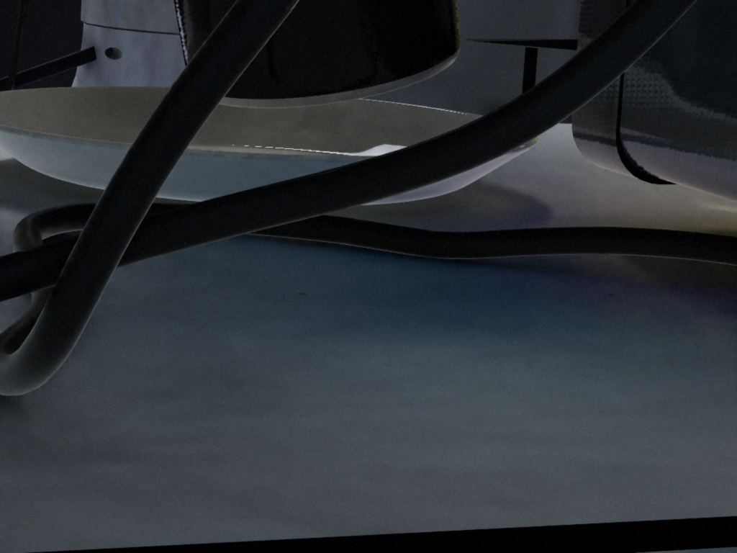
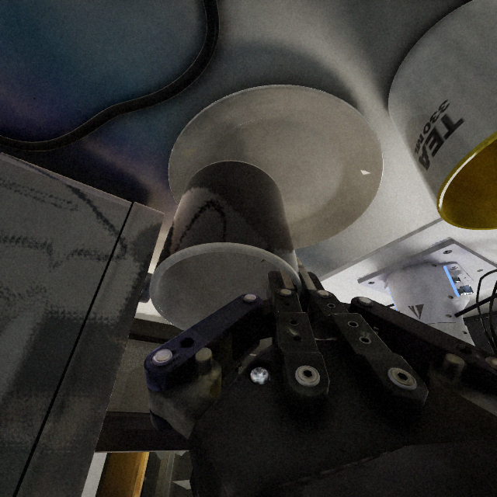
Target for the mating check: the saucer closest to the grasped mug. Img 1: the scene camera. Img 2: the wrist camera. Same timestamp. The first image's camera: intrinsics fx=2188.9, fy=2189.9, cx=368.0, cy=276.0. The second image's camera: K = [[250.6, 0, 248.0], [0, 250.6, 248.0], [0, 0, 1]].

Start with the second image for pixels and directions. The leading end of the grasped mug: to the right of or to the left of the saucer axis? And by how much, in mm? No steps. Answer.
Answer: left, 35 mm

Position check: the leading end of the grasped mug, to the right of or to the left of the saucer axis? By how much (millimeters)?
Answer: left, 35 mm

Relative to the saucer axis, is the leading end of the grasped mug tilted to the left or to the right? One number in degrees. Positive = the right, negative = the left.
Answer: -3

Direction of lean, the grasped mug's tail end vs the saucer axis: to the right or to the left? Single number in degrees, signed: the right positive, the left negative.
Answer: 3

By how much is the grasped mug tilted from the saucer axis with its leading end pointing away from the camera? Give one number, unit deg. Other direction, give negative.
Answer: 14

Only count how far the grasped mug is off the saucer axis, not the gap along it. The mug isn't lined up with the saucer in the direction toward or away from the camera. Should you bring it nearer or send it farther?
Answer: Farther
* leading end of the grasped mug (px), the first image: (324, 69)
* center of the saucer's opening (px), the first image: (247, 117)
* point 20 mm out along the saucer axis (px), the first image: (250, 55)
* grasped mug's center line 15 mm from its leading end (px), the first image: (318, 23)
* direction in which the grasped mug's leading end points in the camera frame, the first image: [0.13, 0.93, 0.34]
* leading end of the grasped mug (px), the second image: (233, 206)
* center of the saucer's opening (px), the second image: (272, 196)
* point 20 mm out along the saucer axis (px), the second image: (272, 212)
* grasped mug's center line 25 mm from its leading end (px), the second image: (232, 223)
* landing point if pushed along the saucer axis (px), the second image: (235, 191)
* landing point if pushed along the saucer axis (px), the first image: (321, 130)

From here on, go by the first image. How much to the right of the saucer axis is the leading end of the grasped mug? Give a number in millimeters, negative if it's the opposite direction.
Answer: 24

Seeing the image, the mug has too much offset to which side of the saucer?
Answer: The right
